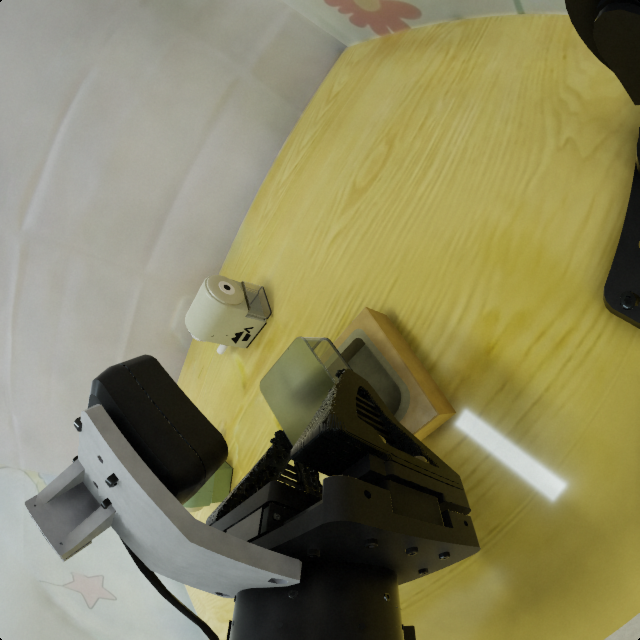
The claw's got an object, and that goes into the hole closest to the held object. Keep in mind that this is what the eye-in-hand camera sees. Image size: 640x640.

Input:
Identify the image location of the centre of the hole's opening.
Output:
(355, 391)
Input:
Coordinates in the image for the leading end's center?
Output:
(328, 396)
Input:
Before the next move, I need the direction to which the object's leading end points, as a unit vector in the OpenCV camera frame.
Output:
[0.61, 0.06, 0.79]
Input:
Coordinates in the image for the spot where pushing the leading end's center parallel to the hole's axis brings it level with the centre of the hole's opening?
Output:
(355, 398)
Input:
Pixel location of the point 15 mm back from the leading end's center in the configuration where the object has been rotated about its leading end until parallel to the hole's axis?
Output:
(309, 395)
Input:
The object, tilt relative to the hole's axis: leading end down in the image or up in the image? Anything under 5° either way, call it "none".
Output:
up
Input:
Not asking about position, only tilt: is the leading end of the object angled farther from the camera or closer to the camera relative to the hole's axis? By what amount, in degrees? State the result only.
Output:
9° farther
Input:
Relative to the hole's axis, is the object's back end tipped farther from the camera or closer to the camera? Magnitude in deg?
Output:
9° closer
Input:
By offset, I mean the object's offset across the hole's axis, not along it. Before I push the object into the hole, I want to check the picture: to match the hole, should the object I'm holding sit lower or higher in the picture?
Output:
higher
